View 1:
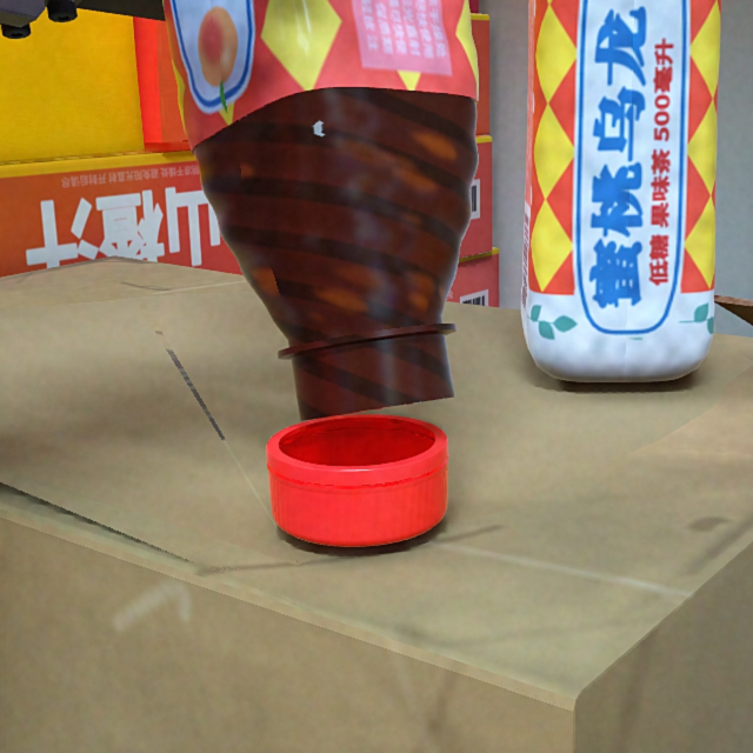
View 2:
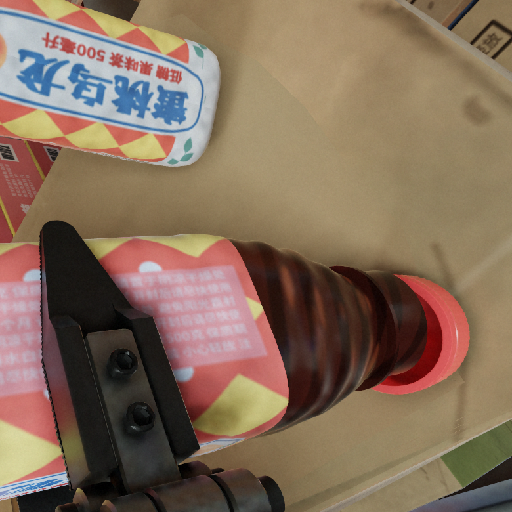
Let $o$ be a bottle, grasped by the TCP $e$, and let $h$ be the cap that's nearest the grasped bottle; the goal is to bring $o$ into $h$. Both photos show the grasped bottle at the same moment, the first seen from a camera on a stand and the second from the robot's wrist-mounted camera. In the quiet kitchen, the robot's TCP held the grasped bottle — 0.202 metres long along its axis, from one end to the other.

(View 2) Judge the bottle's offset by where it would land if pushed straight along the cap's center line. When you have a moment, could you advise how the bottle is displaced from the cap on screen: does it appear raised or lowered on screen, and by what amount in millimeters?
Raised, 4.0 mm

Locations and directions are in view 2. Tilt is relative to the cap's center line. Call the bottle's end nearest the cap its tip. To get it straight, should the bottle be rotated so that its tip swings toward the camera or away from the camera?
Away from the camera

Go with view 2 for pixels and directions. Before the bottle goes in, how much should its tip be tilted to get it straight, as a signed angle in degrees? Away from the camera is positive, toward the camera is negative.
+18°

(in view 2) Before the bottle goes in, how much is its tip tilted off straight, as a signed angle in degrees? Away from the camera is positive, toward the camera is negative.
-18°

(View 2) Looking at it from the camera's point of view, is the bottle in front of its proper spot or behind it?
front

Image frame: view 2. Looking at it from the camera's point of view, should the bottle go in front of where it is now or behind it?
behind

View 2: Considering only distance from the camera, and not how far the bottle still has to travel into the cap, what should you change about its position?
Move it farther from the camera
